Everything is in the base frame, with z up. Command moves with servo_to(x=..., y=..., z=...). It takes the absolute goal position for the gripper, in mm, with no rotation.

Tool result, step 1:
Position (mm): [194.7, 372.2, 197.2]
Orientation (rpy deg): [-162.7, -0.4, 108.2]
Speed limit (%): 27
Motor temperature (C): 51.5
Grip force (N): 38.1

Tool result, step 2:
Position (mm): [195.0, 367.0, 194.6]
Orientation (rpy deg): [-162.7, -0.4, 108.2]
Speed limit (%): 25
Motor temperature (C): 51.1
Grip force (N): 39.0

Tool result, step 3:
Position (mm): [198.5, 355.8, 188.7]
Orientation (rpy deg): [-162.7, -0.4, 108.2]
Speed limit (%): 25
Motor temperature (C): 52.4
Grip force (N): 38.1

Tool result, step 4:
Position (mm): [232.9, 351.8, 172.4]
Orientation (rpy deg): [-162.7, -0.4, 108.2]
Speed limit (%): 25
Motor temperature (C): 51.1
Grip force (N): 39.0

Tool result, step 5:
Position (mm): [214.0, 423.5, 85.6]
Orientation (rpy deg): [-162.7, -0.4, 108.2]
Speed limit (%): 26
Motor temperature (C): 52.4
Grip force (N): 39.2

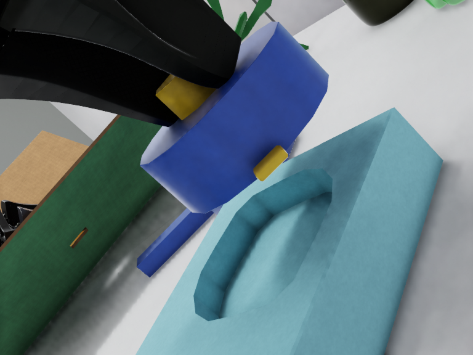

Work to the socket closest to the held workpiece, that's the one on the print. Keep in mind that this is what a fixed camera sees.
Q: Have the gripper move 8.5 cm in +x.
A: servo_to(x=299.0, y=423.5, z=85.6)
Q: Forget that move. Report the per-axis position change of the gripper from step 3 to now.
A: [15.5, 67.7, -103.1]
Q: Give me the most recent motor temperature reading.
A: 52.4 C
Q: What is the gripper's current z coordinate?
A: 85.6 mm
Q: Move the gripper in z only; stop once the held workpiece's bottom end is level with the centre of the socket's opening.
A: servo_to(x=214.0, y=423.5, z=59.4)
